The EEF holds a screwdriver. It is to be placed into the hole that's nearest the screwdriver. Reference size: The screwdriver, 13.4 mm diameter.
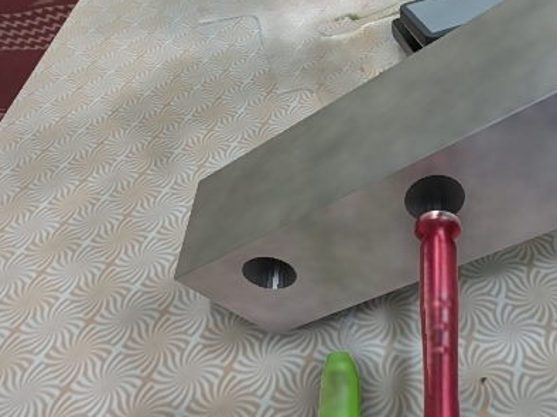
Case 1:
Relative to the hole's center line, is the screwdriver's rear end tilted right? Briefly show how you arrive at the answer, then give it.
Leading end at (437, 223)
50 mm back along its center line: (441, 389)
If it were straight, that would be at (460, 381)
The difference has a component of 20.8 px left
At about 4.2 px/mm, that's 20.8 / 4.2 = 5.0 mm
Its rear end leans asin(5.0 / 50) = 6° that way, so its leading end points right
Answer: No
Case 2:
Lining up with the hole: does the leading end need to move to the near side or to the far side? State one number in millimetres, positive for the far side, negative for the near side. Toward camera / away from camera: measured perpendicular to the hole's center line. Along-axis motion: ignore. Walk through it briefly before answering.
Leading end at (437, 223), hole at (434, 200)
Gap along the axis ≈ 7.3 mm
Pushed straight in, it lands at (435, 205)
Its miss has a component of 5.2 px to the far side
Scale that way ≈ 2.55 px/mm
Offset = 5.2 / 2.55 = 2.0 mm
Answer: -2.0
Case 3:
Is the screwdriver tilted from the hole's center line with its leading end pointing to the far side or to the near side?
Near side
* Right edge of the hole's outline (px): (465, 195)
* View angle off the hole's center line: 43 degrees
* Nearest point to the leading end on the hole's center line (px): (437, 218)
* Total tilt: 8 degrees
